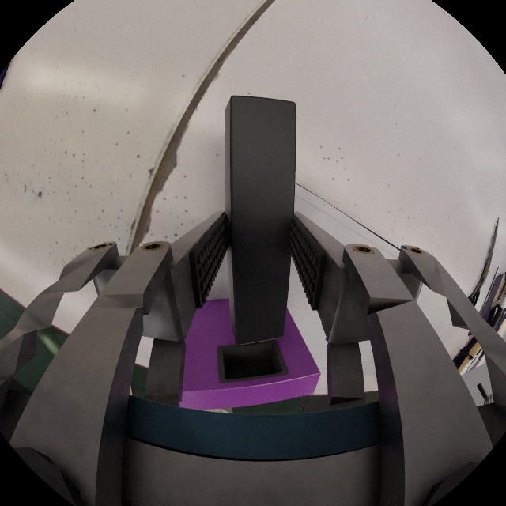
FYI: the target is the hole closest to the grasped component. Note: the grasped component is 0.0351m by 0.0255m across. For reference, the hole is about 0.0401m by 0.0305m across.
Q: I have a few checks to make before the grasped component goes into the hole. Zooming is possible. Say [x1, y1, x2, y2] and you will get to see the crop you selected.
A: [160, 120, 440, 400]
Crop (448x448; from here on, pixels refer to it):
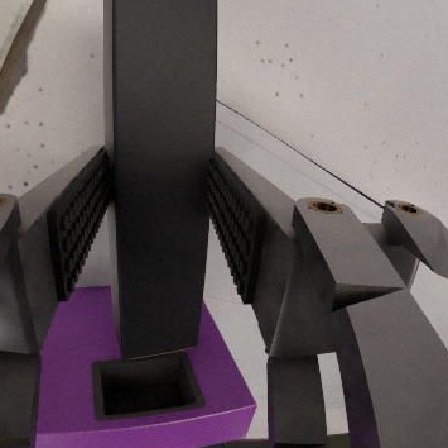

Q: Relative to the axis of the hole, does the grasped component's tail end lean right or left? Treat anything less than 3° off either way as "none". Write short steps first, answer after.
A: Leading end at (154, 337)
50 mm back along its center line: (155, 242)
If it were straight, that would be at (154, 242)
The difference has a component of 1.1 px right
At about 2.51 px/mm, that's 1.1 / 2.51 = 0.4 mm
Its tail end leans asin(0.4 / 50) = 0° that way
=> none

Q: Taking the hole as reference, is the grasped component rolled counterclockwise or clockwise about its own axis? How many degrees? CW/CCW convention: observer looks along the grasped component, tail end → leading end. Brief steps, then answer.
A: Across its leading end, its midline runs from (117, 342) to (189, 330)
Matched to the hole, that would run from (117, 340) to (190, 332)
So it's rolled about 5° counterclockwise
=> counterclockwise, 5°

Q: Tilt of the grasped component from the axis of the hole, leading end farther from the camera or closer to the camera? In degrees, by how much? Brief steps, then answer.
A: If it were straight, the grasped component would be seen about 48° from end-on
It's seen about 48° from end-on
Its tail end leans 48 - 48 = 0°
=> 0°

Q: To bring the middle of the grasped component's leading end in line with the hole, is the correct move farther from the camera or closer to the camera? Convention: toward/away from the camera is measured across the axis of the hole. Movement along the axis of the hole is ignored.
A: closer

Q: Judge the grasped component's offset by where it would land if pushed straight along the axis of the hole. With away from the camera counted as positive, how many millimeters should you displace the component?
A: -18.9 mm

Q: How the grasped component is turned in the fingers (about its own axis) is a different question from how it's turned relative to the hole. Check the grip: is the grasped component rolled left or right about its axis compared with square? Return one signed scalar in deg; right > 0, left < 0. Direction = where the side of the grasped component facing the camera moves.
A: 16
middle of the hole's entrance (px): (145, 384)
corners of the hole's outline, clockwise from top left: (99, 364), (180, 355), (197, 403), (103, 415)
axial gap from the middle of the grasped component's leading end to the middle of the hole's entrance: 12.6 mm
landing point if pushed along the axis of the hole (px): (154, 355)
